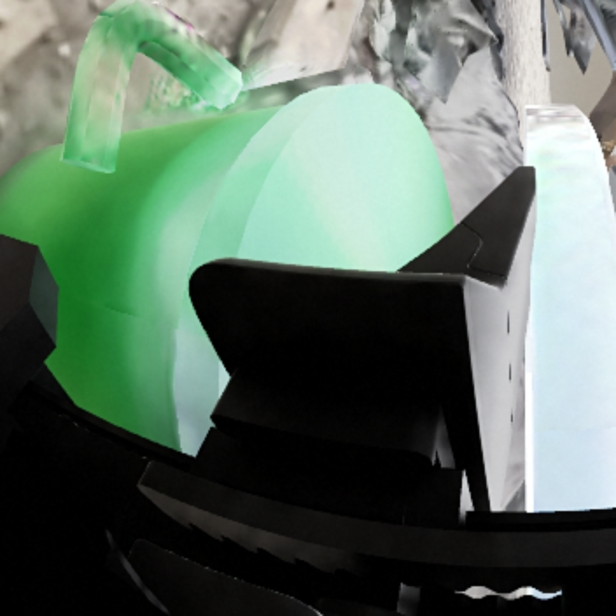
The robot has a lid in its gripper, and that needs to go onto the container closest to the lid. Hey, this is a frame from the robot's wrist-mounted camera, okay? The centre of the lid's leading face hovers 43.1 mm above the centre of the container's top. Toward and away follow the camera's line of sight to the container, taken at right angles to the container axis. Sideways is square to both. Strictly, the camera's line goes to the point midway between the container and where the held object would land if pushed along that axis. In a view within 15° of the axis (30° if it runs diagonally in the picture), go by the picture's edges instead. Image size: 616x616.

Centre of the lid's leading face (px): (526,386)
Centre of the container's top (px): (400,357)
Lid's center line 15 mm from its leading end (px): (565,385)
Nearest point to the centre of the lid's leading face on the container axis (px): (519,363)
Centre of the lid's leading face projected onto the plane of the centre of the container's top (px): (419,381)
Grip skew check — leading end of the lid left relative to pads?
Yes
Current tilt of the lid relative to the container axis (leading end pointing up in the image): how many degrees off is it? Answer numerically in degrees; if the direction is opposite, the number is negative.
-1
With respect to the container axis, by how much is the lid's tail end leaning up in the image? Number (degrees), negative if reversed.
+1
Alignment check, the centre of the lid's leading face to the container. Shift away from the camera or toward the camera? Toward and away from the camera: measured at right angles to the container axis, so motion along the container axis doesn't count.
Toward
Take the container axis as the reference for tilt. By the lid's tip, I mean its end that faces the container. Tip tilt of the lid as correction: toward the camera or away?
As correction, the tip should be tilted 7° away from the camera.
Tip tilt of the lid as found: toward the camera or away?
As found, the tip is tilted 7° toward the camera.
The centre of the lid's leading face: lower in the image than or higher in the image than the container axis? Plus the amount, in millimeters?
Lower, 8.7 mm
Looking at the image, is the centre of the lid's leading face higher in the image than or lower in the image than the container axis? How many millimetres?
Lower, 8.7 mm
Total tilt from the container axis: 7°
